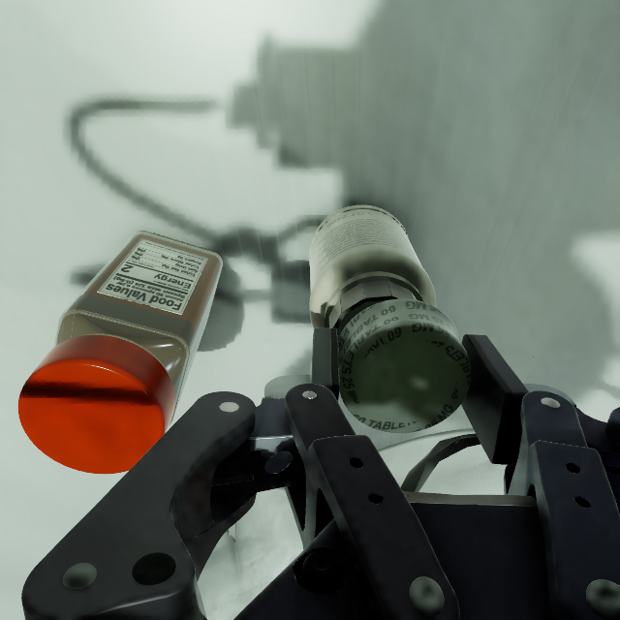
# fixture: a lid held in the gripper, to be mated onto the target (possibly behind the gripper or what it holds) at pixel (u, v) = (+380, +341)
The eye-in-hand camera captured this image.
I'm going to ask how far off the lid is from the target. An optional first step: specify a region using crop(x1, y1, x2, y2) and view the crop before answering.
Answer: crop(300, 230, 520, 450)
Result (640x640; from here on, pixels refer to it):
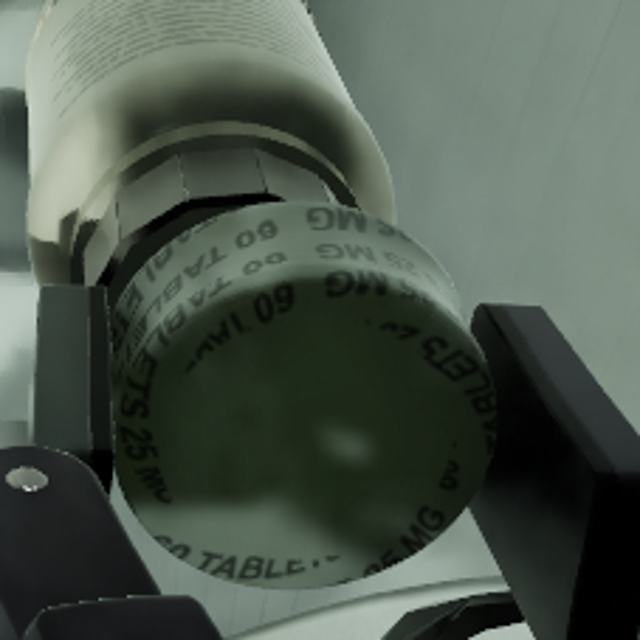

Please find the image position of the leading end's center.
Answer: x=283, y=363

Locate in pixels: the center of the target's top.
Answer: x=232, y=323

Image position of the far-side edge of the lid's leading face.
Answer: x=319, y=504

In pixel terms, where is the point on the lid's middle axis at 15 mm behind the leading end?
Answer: x=305, y=444

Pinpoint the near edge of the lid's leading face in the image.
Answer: x=243, y=207

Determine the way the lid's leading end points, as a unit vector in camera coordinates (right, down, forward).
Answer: [0.00, -0.46, 0.89]

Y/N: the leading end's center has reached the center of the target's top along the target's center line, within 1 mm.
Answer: No

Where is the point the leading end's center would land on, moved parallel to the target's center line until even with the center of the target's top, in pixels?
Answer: x=270, y=315

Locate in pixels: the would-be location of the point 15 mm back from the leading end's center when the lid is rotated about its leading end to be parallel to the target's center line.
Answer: x=306, y=443
